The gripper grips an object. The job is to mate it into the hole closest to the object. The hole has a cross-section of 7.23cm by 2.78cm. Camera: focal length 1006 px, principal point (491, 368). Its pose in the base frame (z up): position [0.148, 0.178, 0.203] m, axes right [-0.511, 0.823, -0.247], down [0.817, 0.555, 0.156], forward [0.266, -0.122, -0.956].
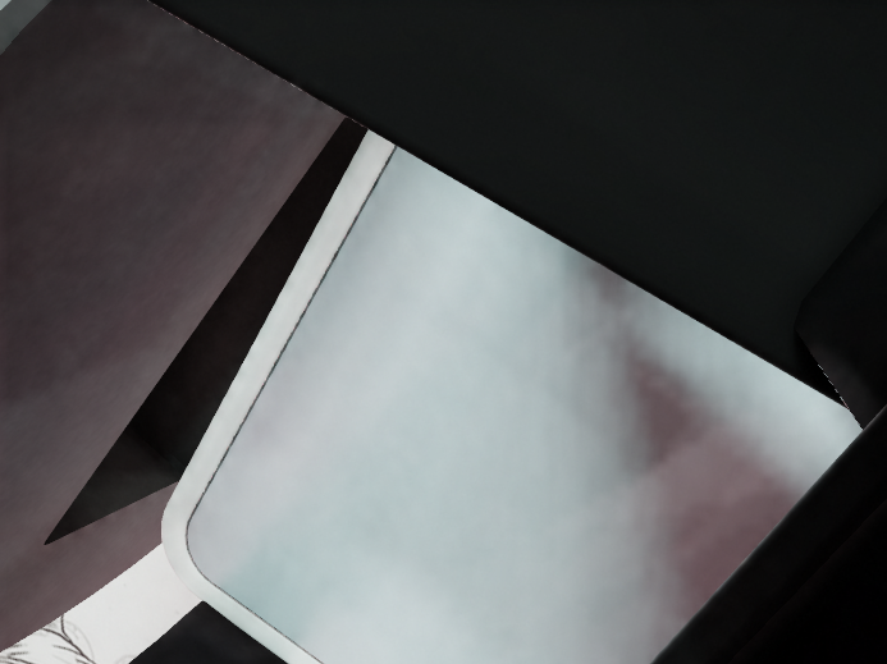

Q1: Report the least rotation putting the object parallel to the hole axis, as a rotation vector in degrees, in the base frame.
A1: [3, 0, -5]
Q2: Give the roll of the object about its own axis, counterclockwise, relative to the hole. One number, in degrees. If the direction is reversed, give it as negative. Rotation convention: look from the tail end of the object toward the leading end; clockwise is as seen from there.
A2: 7
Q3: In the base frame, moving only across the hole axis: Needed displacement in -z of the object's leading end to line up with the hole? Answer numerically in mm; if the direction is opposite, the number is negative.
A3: 1.5
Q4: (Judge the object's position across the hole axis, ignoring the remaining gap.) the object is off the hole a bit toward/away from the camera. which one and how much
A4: toward, 1.6 mm
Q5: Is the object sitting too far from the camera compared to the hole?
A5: No
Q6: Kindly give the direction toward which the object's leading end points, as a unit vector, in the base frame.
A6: [-0.03, -1.00, 0.05]
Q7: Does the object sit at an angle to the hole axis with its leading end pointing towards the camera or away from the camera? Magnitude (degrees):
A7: 1° towards
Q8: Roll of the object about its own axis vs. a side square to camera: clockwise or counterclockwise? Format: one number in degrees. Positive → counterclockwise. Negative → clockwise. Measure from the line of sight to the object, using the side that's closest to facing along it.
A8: 25
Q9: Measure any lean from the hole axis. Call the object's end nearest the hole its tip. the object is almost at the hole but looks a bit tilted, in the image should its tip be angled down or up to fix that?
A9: its tip should be angled up.
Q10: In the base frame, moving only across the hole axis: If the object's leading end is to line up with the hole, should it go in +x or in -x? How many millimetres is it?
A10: 0.7 mm +x
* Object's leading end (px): (319, 283)
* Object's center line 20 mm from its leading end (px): (477, 395)
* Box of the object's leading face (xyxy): [147, 15, 497, 535]
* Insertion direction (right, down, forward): [-0.75, -0.65, 0.09]
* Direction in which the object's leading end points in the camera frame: [-0.82, -0.57, 0.06]
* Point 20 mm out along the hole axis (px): (440, 391)
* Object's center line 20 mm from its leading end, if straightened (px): (464, 411)
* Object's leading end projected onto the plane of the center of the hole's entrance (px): (295, 262)
